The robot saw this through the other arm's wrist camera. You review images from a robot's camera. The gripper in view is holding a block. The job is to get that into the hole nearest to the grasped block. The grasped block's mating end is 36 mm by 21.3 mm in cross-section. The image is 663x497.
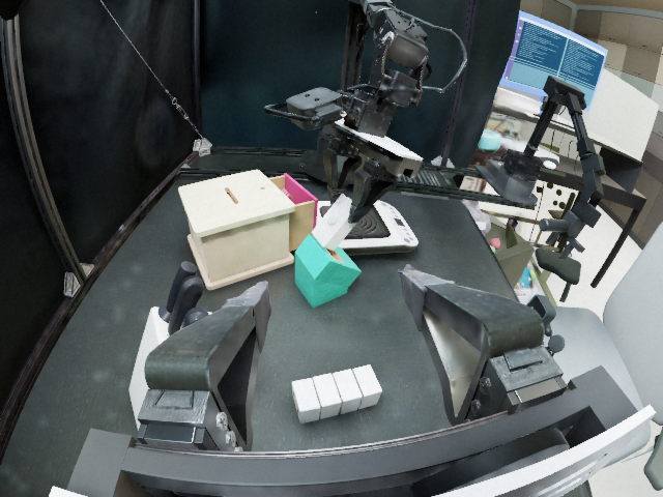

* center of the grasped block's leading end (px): [321, 242]
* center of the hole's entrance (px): [332, 252]
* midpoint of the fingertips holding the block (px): [341, 216]
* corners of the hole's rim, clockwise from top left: [320, 242], [330, 246], [343, 262], [334, 258]
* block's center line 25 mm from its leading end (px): [333, 228]
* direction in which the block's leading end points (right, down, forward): [-0.62, 0.75, 0.25]
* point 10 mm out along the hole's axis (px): [336, 246]
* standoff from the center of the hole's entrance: 1.5 mm
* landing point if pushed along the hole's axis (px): [321, 242]
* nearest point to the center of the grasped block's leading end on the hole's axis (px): [332, 251]
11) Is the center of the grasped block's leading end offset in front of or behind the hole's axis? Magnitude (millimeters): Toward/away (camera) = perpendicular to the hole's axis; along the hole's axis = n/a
Hard to tell from this view: somewhere between 6.0 mm in front and 17.0 mm behind. I'd look again from closer, or from another side.
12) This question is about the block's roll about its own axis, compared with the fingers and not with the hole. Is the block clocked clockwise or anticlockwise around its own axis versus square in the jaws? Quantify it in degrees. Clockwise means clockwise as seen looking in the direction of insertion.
0°
